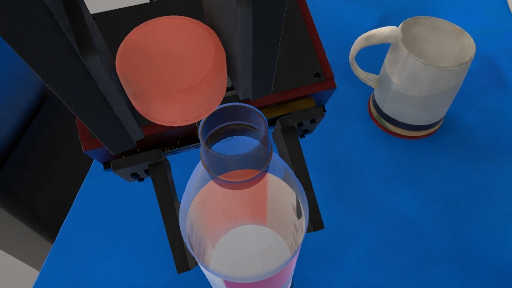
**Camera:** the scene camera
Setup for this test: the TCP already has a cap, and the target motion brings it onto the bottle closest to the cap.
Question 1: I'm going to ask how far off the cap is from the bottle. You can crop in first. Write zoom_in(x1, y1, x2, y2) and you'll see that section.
zoom_in(90, 0, 320, 230)
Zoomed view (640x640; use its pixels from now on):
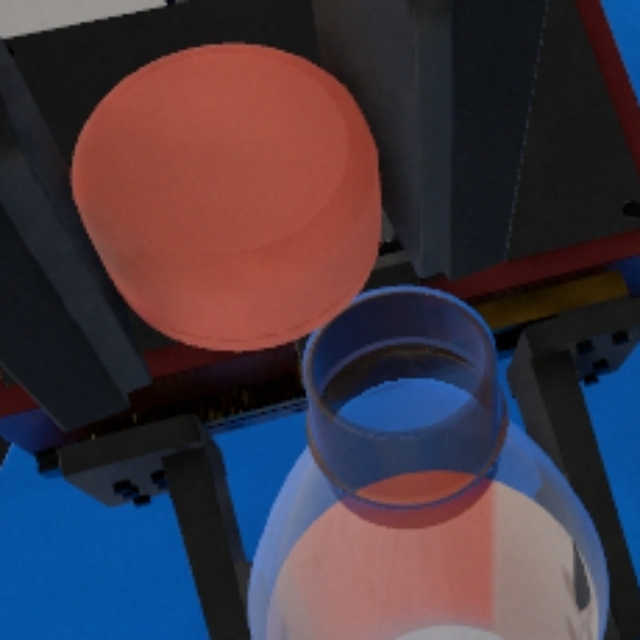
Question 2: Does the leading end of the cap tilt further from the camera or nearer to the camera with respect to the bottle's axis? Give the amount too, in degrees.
10° further
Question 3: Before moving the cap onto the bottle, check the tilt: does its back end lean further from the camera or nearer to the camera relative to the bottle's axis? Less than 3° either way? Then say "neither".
Nearer
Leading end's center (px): (246, 236)
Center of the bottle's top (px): (399, 359)
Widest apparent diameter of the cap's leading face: 272 px
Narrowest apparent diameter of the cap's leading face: 223 px
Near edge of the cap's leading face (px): (267, 352)
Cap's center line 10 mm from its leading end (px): (230, 179)
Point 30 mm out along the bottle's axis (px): (375, 187)
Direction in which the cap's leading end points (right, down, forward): [-0.03, 0.43, 0.90]
